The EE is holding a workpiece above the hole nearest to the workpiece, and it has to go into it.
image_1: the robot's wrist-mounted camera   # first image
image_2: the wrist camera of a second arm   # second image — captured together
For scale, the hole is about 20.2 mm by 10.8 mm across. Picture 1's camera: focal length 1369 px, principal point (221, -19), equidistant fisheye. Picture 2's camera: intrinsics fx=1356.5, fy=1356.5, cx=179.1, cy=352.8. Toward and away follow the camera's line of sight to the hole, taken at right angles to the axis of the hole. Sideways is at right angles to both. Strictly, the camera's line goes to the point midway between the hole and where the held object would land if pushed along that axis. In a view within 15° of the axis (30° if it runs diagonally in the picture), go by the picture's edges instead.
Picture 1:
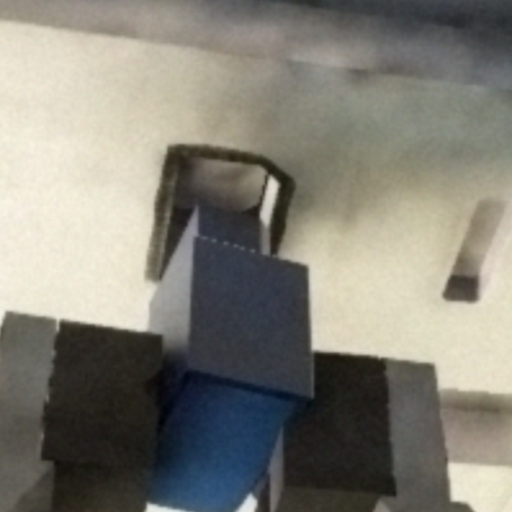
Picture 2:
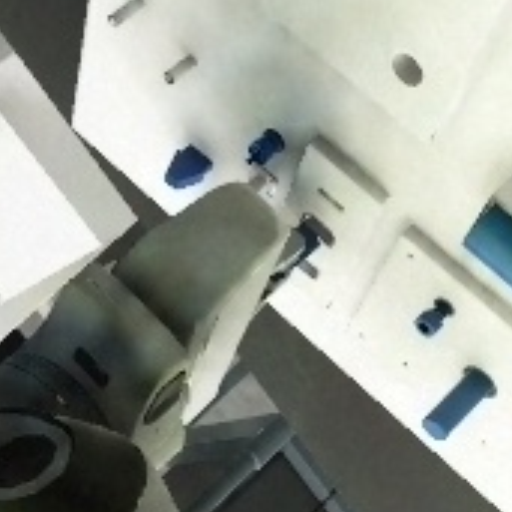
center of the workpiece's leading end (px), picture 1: (210, 264)
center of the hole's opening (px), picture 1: (218, 227)
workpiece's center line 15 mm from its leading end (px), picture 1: (206, 375)
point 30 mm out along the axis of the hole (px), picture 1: (203, 461)
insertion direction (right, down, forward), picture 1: [0.04, -0.60, 0.80]
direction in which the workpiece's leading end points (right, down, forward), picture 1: [0.02, -0.56, 0.83]
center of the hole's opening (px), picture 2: (318, 229)
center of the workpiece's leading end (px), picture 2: (310, 235)
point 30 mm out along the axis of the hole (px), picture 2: (282, 261)
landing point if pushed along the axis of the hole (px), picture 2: (317, 229)
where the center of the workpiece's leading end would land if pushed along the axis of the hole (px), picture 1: (213, 222)
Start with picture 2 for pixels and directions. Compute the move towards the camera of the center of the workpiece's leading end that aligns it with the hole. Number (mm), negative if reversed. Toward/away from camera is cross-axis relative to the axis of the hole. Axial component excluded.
0.8
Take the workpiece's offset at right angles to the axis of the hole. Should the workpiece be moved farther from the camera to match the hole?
No
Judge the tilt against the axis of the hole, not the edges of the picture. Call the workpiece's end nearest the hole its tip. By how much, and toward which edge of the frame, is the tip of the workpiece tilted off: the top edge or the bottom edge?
3° toward the bottom edge
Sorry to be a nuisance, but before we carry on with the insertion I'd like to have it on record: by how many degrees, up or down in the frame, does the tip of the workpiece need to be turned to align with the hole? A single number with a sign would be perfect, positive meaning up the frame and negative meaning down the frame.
+3°
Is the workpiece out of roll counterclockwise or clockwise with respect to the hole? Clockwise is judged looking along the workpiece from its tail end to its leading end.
clockwise
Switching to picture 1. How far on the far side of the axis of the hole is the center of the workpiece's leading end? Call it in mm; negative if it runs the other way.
-0.6
